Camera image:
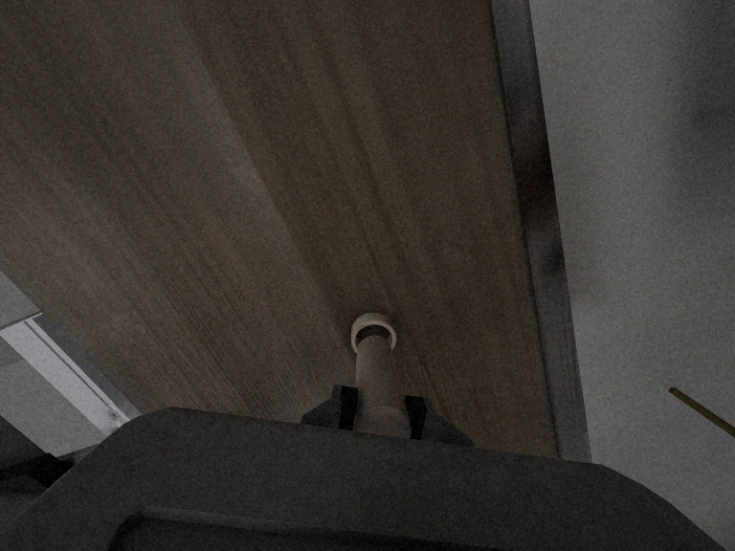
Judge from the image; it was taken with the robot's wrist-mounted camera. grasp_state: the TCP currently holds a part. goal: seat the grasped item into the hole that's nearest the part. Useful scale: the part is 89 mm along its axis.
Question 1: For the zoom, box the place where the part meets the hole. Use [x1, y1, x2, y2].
[270, 260, 510, 500]
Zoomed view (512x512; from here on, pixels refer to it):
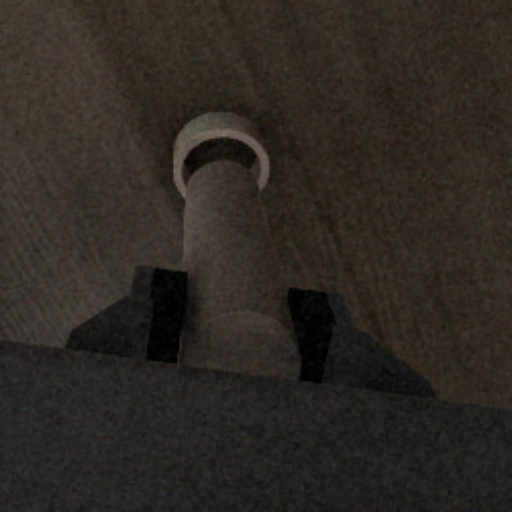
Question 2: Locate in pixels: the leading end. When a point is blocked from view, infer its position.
(222, 193)
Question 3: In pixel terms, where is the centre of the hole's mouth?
(221, 171)
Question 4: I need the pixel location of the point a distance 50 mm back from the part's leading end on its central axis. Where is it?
(229, 270)
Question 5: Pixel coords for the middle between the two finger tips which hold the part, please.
(233, 298)
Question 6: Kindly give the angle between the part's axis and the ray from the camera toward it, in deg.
27°
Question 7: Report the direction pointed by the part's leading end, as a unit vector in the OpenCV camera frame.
[-0.02, -0.19, 0.98]
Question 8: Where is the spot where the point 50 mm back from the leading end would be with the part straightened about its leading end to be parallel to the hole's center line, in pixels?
(231, 295)
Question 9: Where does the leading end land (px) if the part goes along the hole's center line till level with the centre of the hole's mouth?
(220, 177)
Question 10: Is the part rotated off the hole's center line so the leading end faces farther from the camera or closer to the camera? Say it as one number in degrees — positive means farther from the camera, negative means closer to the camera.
11
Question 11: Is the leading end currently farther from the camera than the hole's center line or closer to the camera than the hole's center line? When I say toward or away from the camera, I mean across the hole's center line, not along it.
farther
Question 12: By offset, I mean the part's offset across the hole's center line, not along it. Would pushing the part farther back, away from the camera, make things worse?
Yes
